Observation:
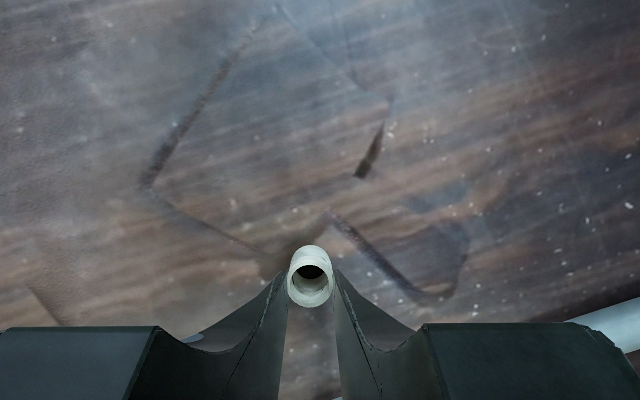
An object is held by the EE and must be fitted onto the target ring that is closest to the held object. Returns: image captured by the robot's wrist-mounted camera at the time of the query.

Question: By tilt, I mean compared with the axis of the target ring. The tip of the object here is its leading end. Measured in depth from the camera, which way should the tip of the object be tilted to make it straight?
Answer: Toward the camera

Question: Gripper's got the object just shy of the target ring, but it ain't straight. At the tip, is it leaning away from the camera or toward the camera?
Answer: Away

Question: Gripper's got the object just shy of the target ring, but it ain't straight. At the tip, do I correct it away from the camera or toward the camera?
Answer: Toward
